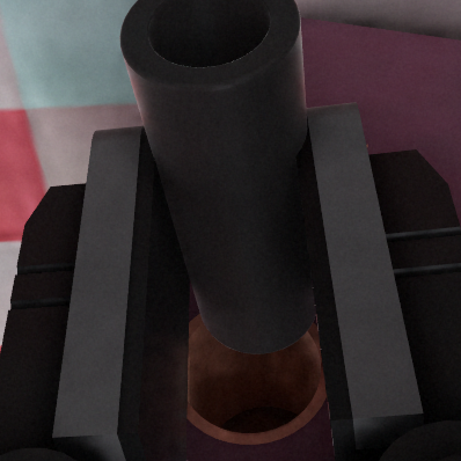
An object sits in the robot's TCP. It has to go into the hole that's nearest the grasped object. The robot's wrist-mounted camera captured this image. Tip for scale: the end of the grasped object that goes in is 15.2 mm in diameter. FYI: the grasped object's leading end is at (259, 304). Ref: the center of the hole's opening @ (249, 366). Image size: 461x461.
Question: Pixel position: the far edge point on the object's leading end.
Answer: (250, 256)

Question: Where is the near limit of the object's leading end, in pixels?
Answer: (268, 357)

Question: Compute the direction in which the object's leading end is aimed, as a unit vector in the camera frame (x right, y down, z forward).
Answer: [0.18, 0.73, 0.66]

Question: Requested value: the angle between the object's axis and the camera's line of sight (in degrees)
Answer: 33

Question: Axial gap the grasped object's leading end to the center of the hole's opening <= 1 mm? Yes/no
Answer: no

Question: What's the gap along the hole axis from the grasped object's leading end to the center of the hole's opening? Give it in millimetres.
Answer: 11.7 mm

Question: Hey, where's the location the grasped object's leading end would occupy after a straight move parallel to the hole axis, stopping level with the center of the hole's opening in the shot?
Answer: (267, 358)

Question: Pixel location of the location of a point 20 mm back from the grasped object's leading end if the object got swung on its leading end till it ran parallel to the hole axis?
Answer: (241, 195)

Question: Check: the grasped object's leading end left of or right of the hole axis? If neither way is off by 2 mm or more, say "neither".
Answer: right

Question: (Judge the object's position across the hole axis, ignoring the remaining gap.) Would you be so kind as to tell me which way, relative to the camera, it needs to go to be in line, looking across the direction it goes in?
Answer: Toward the camera

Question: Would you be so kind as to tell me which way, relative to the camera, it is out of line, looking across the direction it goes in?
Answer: Away from the camera

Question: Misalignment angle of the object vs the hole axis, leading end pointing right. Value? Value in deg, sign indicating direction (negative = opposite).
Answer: +1

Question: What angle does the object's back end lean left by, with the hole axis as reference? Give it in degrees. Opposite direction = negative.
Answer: +1

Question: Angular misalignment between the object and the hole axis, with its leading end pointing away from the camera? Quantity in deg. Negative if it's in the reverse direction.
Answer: +1
